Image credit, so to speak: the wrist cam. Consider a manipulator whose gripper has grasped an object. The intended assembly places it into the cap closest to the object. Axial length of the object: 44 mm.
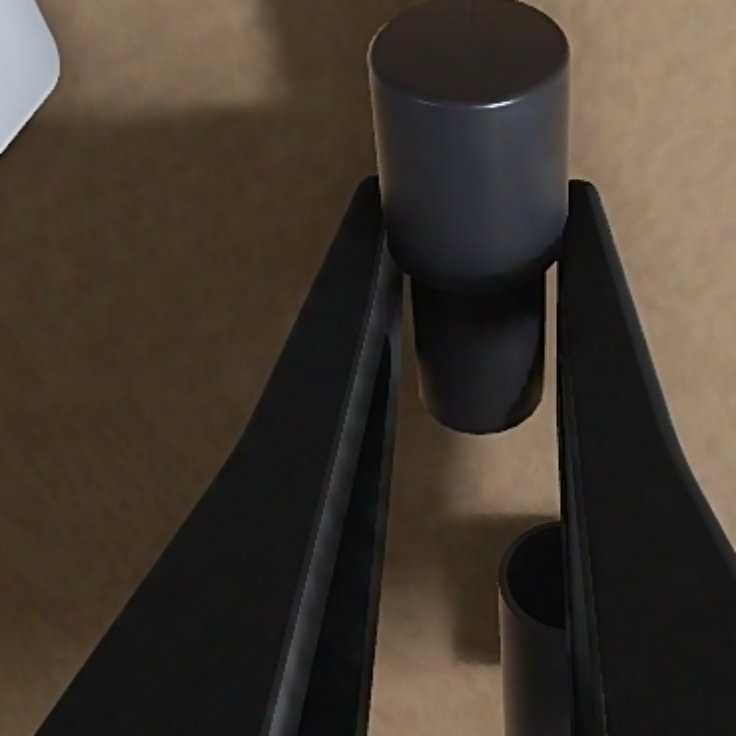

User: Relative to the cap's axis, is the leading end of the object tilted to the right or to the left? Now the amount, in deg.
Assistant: 1° left
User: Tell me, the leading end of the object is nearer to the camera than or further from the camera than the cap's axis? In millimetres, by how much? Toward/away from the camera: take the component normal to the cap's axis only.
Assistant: 4.5 mm nearer
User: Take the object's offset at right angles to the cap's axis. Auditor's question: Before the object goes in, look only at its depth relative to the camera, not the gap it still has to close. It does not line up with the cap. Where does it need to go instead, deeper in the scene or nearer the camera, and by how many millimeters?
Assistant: Deeper in the scene, 4.5 mm
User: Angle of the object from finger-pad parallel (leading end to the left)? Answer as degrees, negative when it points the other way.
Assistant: -1
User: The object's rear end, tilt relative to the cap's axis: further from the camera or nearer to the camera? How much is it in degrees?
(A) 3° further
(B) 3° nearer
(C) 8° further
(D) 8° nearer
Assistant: D
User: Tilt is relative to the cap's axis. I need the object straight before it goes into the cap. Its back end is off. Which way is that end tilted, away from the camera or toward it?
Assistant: Toward the camera.
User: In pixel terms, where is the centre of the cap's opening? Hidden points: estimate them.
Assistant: (569, 575)
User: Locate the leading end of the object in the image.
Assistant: (481, 383)
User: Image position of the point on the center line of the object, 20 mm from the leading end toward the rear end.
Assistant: (476, 245)
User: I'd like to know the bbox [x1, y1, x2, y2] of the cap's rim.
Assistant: [506, 525, 632, 630]
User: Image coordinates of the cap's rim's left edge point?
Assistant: (506, 575)
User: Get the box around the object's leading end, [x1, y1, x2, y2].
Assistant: [418, 335, 545, 435]
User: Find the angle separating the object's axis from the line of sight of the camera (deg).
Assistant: 40
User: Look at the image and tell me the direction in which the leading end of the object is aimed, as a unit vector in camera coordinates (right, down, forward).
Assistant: [0.04, 0.82, 0.57]
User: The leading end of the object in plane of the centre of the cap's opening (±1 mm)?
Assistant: No
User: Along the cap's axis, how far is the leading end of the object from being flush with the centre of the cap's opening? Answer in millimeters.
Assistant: 34.7 mm
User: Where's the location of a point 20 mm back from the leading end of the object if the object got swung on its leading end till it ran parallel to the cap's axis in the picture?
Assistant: (474, 227)
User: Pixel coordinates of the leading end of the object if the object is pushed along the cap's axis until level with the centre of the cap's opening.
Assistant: (491, 606)
